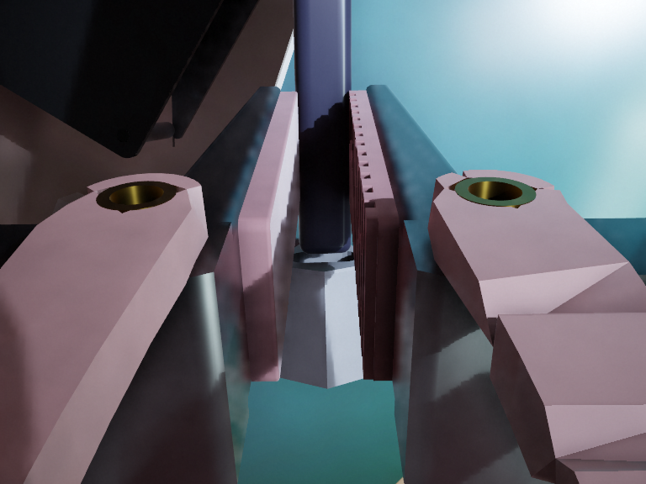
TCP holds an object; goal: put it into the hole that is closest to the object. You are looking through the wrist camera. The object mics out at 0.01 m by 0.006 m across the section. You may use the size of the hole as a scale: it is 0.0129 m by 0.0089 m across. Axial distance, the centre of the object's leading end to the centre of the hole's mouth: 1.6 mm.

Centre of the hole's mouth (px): [323, 256]
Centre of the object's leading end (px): [325, 251]
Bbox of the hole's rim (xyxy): [291, 250, 356, 262]
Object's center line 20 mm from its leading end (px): [323, 149]
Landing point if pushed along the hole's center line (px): [325, 259]
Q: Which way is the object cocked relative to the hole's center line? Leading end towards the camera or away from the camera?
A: Away
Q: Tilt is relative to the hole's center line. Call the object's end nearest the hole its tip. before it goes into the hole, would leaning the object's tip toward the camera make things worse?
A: no
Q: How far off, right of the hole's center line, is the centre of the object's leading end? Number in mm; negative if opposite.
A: 0.3
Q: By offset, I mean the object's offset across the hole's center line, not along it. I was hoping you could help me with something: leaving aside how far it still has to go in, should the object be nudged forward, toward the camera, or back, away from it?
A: back
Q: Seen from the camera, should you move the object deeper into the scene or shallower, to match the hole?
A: Deeper
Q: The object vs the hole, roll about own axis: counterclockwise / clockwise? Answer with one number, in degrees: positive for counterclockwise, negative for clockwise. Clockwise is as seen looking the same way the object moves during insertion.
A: 5.5
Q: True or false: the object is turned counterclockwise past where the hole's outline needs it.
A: True
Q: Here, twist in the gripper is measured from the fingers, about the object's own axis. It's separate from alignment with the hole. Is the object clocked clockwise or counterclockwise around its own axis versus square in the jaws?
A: Counterclockwise
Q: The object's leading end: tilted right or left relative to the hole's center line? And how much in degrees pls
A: 0.6° left
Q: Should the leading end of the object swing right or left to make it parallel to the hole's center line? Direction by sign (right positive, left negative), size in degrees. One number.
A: 0.6
